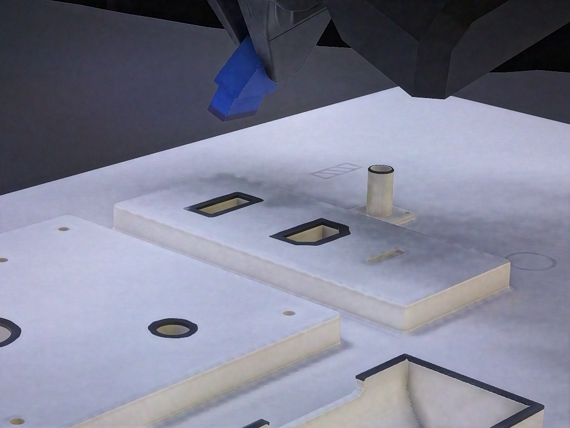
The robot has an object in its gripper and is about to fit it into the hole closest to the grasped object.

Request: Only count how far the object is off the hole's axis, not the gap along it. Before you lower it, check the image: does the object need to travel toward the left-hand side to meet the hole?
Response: Yes
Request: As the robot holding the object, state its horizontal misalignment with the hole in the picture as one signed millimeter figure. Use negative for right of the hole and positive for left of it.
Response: -1.7 mm
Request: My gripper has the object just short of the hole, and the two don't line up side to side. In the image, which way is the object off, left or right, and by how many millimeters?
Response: Right, 1.7 mm
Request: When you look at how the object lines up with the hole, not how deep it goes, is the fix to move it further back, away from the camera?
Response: No
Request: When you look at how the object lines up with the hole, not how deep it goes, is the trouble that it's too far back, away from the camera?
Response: Yes
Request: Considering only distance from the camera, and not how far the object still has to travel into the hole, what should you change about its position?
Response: Move it closer to the camera
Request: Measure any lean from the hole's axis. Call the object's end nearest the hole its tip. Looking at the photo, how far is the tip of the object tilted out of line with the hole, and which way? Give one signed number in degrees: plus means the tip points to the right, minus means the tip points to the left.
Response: -24°
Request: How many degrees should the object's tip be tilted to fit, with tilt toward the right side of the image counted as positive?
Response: 24°
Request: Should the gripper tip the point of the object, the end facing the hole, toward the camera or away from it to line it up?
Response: Toward the camera
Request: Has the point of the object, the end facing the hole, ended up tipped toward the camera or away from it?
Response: Away from it
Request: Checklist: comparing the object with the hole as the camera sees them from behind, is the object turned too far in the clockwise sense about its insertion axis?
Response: No
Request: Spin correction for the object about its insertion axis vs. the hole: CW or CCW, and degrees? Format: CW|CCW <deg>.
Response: CW 10
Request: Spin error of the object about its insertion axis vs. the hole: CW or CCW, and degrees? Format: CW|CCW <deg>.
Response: CCW 10
